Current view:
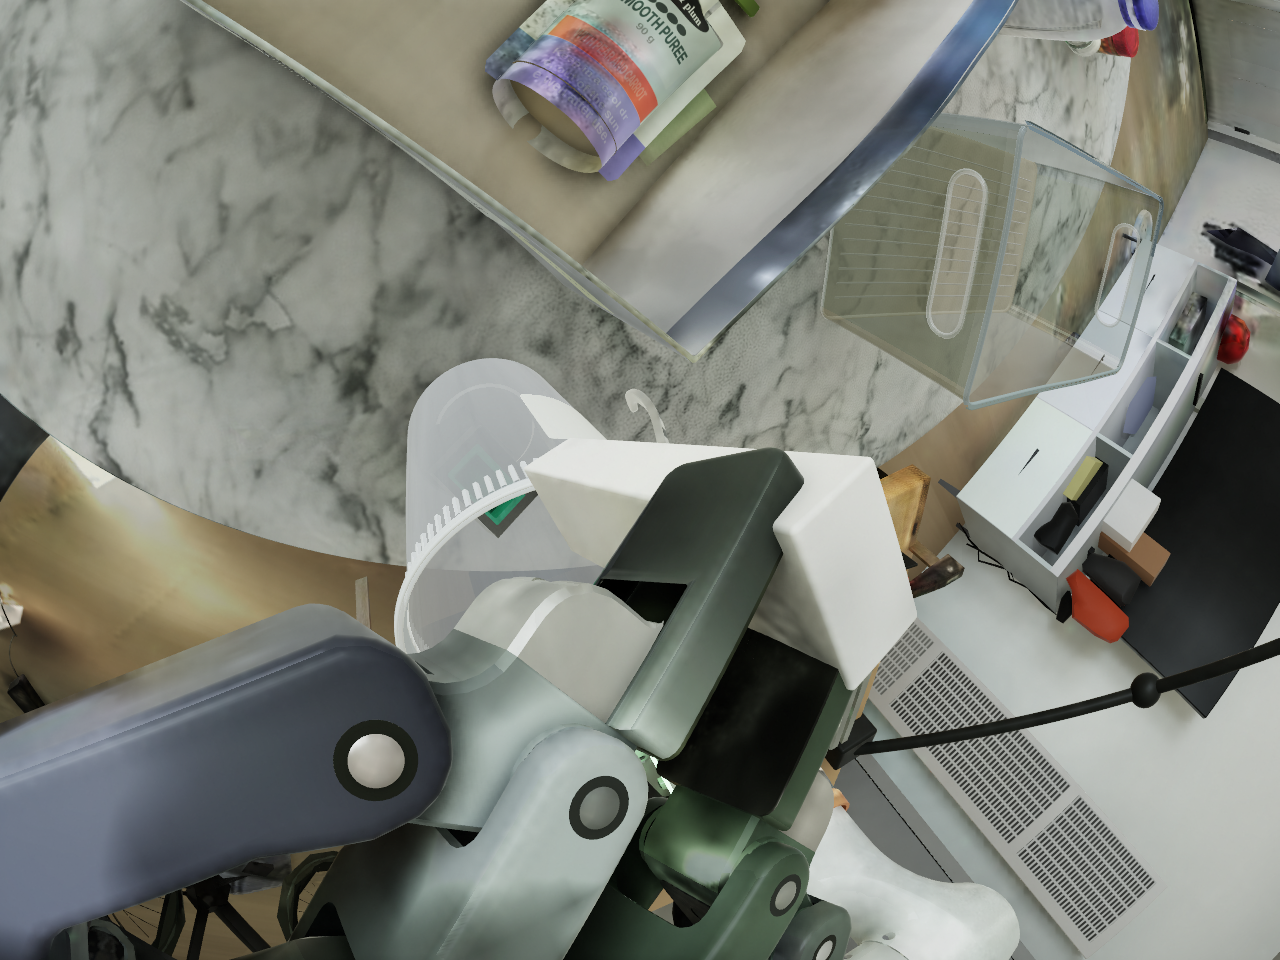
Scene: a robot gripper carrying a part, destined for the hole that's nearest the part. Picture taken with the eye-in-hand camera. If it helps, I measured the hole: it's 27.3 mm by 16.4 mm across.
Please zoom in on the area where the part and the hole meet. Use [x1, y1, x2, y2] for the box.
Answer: [430, 340, 750, 660]
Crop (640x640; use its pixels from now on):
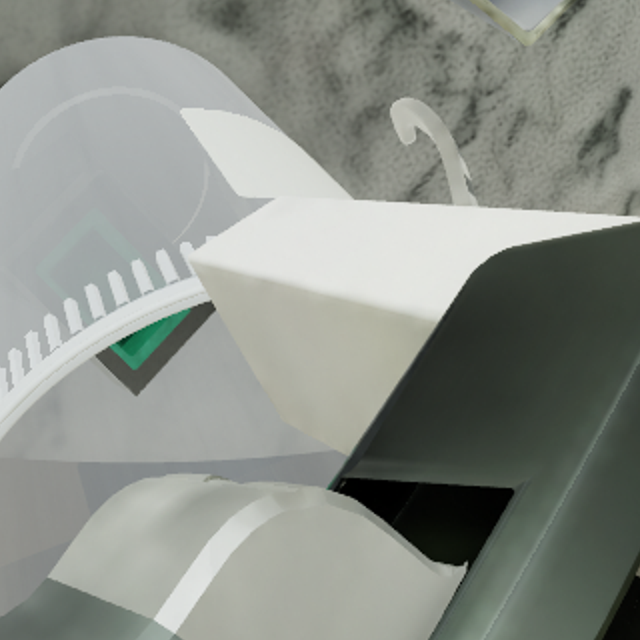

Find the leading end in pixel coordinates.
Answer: (281, 310)

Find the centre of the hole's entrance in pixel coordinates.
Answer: (114, 289)

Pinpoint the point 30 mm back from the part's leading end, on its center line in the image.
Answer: (383, 339)

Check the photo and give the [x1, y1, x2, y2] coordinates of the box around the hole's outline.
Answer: [46, 220, 179, 358]

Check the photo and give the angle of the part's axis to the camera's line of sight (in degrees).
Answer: 22°

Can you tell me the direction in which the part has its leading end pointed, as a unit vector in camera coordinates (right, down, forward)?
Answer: [-0.47, -0.08, 0.88]

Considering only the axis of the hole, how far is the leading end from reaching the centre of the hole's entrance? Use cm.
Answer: Hard to tell from nearly end-on: roughly 10.20 to 12.80 cm. A side view would settle it.

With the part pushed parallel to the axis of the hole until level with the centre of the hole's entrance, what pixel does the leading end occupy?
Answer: (91, 267)

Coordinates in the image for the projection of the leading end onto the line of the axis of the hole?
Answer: (318, 346)

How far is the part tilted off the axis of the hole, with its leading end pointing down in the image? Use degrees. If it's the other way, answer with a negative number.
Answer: -1

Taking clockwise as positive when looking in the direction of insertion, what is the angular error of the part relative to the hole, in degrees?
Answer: 13°

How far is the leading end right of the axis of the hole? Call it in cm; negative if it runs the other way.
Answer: -0.53

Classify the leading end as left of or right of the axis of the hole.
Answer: left

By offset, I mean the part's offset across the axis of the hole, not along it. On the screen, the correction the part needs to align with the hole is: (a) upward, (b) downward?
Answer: (b) downward

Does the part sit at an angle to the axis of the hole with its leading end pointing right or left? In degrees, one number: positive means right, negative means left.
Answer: 1
